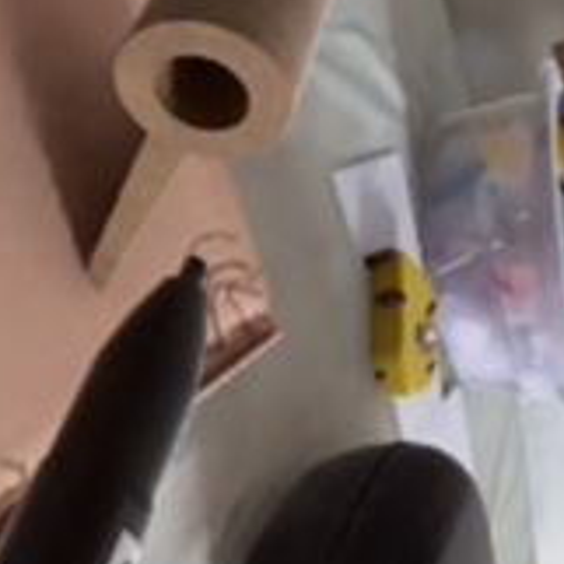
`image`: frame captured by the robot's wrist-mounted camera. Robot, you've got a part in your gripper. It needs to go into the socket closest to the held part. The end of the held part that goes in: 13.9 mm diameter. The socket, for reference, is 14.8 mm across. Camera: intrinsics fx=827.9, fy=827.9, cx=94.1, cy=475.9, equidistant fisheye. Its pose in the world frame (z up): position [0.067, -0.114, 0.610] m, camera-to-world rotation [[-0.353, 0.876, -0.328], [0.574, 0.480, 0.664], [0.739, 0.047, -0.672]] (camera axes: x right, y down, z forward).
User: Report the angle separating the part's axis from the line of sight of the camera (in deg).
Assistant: 51

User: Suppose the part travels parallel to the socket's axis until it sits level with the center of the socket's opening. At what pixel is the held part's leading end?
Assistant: (242, 146)

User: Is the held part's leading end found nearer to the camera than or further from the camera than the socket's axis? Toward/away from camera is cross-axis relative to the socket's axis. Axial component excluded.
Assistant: further

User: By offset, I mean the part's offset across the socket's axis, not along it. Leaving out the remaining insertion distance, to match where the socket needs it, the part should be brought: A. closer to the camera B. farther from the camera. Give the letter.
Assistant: A

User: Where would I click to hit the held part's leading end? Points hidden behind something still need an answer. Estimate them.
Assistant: (199, 256)

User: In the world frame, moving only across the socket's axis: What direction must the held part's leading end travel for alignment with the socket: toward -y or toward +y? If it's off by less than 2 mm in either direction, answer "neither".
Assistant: -y

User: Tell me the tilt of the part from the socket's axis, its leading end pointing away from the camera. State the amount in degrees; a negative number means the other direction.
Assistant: 3

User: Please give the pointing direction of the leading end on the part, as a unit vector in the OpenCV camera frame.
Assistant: [0.38, -0.85, 0.37]

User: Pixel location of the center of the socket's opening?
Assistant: (200, 94)

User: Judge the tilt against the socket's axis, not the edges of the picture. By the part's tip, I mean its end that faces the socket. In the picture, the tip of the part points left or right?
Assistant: right

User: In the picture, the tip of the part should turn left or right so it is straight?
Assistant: left

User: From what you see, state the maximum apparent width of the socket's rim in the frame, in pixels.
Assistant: 102

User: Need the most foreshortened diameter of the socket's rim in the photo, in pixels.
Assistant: 71

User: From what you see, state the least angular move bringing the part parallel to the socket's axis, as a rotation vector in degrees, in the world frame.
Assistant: [0, 0, 3]

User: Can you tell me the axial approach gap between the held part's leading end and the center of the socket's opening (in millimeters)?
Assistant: 23.1

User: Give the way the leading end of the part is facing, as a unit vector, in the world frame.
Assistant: [-1.00, 0.06, 0.00]

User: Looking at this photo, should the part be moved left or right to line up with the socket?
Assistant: It should be moved left.

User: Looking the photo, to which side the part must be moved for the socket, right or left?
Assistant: Left
